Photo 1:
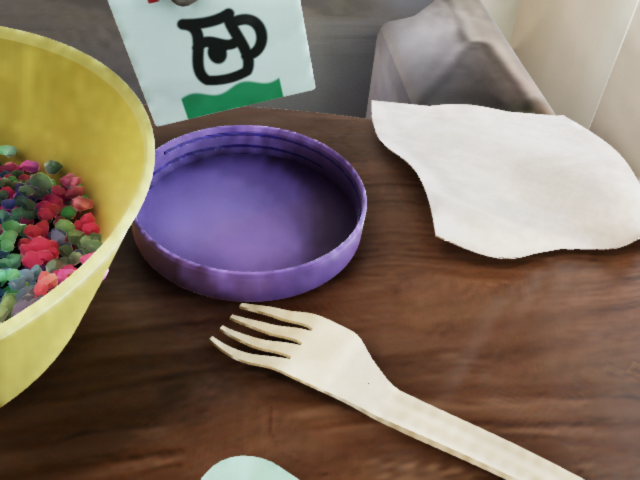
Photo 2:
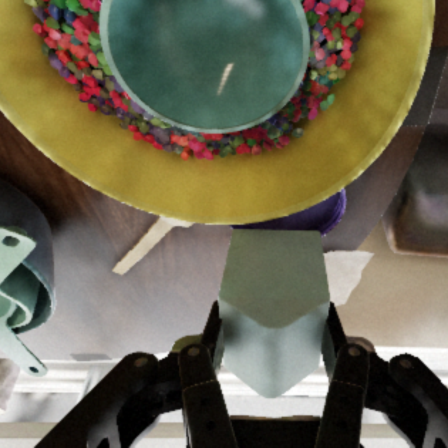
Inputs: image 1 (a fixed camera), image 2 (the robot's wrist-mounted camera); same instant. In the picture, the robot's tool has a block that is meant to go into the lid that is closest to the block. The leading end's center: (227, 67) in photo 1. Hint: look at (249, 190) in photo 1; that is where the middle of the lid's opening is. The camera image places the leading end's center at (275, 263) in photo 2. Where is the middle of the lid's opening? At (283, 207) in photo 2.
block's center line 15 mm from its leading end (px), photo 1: (216, 27)
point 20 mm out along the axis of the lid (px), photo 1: (249, 148)
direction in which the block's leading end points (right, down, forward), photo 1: [0.15, 0.69, 0.71]
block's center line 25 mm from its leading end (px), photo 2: (274, 292)
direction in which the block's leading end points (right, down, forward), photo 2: [-0.02, -0.54, 0.84]
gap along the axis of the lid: 57.9 mm
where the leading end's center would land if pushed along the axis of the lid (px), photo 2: (275, 199)
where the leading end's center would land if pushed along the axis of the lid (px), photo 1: (229, 201)
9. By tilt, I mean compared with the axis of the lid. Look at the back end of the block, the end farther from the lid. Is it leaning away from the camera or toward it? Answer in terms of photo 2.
Toward it
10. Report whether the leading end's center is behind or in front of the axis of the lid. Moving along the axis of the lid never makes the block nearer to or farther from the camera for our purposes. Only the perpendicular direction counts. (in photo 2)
in front
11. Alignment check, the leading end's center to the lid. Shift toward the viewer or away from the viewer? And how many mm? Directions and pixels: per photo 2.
8.8 mm away
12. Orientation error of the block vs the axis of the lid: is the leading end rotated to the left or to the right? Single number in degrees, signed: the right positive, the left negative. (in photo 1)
13
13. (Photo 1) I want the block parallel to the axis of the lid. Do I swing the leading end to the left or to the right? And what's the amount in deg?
13° left
